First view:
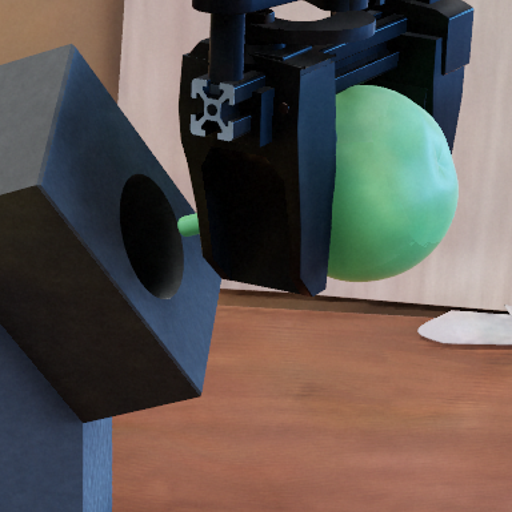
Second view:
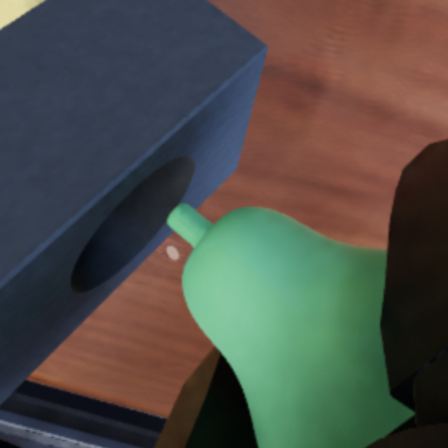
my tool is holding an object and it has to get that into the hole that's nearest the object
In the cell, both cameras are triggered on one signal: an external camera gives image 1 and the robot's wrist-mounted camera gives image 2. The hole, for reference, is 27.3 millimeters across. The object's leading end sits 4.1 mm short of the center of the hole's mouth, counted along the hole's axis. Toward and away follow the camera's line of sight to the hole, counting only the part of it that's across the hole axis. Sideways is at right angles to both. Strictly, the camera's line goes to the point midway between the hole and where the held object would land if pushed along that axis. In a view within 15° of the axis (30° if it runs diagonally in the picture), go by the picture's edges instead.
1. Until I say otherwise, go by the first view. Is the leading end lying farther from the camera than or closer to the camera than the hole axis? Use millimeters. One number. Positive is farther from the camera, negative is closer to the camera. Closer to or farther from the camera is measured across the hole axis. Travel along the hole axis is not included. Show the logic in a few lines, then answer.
The first view: leading end at [180, 227], hole at [152, 236]
The second view: leading end at [174, 211], hole at [136, 224]
Let g be the gap along the axis, d the offset away from the first view's camera, and s the offset downward in the first view
s ≈ -0.2 mm
In the first view it looks 6.4 mm out along the axis: 0.9 g + 0.44 d = 6.4
In the second view it looks -5.1 mm across the axis (down is positive): -0.86 d - 0.51 s = -5.1
Solving: g = 4.2 mm, d = 6.0 mm
Answer: 6.0

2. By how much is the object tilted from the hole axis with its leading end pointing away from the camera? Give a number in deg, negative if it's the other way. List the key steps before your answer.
Leading end at [180, 227]
50 mm back along its center line: [394, 174]
If it were straight, that would be at [393, 172]
The difference has a component of 0.1 px closer to the camera
At about 1.74 px/mm, that's 0.1 / 1.74 = 0.1 mm
Its back end leans asin(0.1 / 50) = 0° that way
Answer: 0

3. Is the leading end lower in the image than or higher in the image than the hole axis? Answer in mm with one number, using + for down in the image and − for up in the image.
-0.2
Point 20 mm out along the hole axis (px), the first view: [235, 214]
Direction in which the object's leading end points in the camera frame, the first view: [-0.87, 0.23, 0.44]
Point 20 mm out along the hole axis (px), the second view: [231, 306]
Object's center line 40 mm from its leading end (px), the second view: [380, 384]
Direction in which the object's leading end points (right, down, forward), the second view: [-0.78, -0.60, 0.19]
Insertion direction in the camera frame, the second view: [-0.78, -0.60, 0.20]
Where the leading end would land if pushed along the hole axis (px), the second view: [154, 195]
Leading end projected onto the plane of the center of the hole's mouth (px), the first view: [164, 232]

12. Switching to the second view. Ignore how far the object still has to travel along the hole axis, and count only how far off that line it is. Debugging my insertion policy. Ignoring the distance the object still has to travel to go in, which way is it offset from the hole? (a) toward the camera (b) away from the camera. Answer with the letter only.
a

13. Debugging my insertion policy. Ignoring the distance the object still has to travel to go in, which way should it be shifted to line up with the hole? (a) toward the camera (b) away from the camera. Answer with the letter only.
b
